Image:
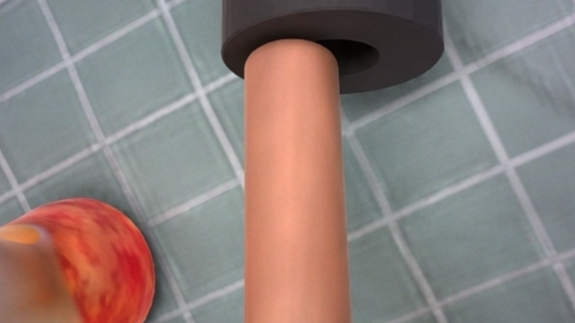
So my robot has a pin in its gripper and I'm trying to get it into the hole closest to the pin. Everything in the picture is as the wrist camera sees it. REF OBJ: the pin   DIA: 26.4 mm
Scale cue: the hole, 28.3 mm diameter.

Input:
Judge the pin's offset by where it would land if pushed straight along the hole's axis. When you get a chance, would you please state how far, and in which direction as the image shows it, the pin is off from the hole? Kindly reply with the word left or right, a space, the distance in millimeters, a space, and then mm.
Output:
left 11.9 mm
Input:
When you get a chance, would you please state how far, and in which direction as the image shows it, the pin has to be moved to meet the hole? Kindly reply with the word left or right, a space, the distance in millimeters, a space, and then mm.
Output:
right 11.9 mm
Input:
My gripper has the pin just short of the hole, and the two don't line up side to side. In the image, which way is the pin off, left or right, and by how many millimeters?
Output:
Left, 11.9 mm
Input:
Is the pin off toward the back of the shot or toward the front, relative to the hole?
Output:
Toward the front
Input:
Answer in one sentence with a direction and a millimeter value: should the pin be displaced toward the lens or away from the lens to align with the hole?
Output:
It should be displaced 7.4 mm away from the lens.
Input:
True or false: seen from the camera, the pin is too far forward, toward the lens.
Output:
True
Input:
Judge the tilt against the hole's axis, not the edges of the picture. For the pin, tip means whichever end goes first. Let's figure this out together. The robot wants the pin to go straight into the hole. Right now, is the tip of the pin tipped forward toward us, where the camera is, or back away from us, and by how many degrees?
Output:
Back away from us, 8 degrees.
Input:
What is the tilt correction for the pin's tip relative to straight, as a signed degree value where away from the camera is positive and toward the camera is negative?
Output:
-8°
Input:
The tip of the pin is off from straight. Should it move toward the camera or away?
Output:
toward
